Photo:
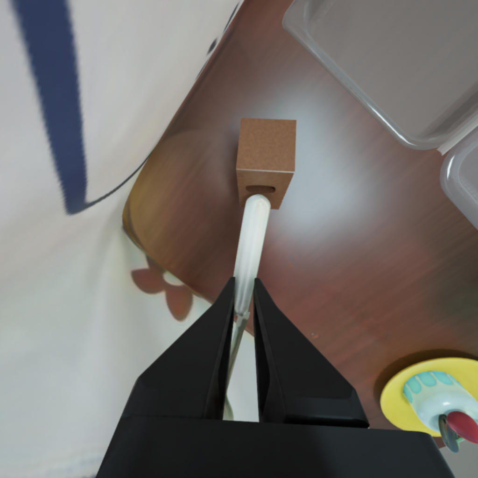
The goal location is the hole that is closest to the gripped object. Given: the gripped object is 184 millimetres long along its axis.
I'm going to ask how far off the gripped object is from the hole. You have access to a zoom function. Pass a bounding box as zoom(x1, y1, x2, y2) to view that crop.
zoom(220, 170, 330, 280)
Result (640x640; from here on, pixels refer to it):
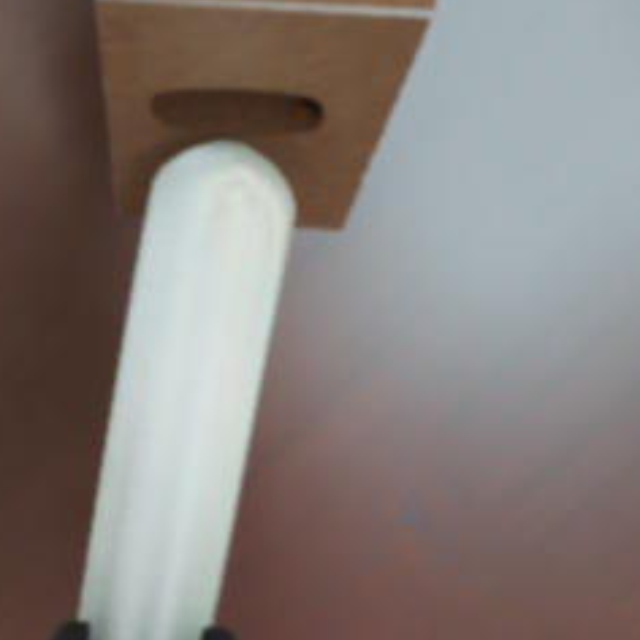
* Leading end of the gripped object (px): [233, 147]
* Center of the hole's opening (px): [236, 112]
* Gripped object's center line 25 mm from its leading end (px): [194, 344]
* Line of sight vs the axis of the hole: 63 degrees
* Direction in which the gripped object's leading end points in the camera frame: [0.20, -0.96, 0.21]
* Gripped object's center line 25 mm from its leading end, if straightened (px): [219, 347]
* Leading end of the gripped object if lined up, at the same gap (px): [234, 137]
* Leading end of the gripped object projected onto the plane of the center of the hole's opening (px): [235, 123]
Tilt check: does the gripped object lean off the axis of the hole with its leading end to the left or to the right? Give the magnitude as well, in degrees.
6 degrees right
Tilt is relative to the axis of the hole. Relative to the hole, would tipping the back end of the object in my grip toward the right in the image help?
Yes
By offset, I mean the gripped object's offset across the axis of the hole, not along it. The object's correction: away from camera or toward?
Toward the camera.
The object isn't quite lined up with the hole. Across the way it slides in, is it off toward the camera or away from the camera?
away
